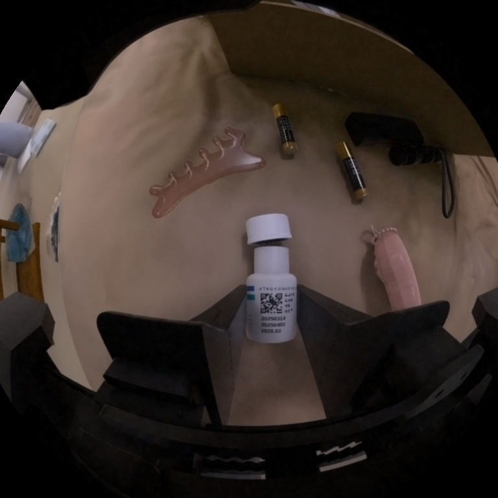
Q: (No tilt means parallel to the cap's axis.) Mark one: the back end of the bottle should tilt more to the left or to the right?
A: right
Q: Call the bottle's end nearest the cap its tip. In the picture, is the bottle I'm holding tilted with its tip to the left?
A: No
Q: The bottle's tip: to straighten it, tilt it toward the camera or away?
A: Toward, by 8°.
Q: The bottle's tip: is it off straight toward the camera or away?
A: Away, by 8°.
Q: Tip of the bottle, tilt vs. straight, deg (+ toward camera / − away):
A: -8°
